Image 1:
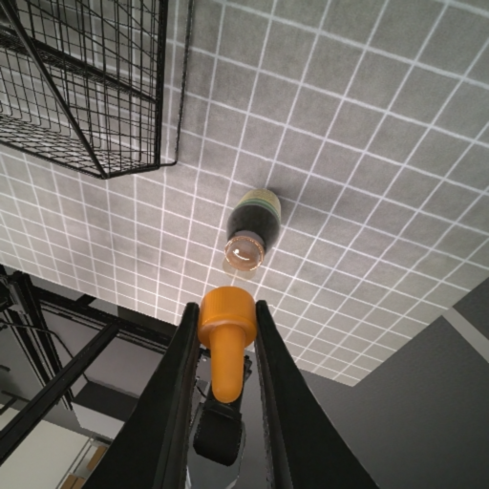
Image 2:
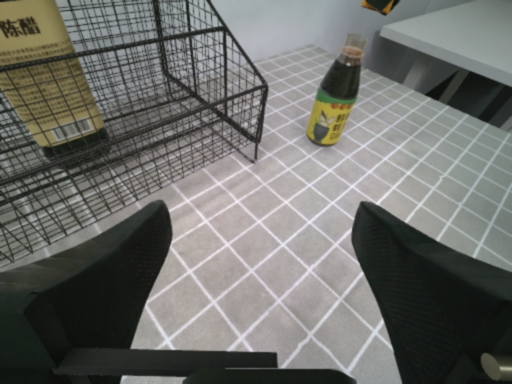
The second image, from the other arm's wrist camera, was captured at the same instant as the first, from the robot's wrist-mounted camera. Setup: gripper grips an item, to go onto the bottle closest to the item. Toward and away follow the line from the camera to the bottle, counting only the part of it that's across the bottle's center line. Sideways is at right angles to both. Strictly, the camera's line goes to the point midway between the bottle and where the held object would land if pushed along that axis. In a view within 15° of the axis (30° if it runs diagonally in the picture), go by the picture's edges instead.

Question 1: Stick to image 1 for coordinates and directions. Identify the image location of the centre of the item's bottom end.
(228, 306)
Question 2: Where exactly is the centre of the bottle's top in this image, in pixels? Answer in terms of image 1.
(243, 256)
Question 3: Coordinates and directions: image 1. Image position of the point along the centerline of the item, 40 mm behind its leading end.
(227, 386)
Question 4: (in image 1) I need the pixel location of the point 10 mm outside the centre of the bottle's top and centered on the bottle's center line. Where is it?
(240, 263)
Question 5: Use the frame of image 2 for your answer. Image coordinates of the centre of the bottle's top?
(352, 49)
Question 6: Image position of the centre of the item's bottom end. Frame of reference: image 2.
(374, 9)
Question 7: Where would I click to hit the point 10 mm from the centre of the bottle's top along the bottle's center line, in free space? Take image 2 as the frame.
(355, 40)
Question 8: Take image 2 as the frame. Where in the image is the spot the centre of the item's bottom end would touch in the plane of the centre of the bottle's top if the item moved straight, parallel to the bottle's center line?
(358, 51)
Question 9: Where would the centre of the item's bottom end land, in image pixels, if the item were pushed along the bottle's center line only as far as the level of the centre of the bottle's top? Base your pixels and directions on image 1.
(242, 264)
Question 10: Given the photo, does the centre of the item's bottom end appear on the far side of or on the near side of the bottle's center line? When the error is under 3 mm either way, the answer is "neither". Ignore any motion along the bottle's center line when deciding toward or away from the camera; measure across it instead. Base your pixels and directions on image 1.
far side
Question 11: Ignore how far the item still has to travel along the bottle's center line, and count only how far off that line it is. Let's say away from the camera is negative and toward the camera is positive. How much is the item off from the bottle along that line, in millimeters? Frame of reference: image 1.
-7.7 mm
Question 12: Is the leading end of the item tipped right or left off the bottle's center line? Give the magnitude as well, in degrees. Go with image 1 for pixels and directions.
left, 14°
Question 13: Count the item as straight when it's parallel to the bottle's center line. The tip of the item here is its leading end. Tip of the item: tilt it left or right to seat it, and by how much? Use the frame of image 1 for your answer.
Right by 14°
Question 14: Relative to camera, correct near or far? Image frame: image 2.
Far
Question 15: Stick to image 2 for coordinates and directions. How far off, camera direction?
2.1 mm too close to the camera.
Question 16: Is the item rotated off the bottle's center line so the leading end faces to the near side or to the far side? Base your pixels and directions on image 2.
near side
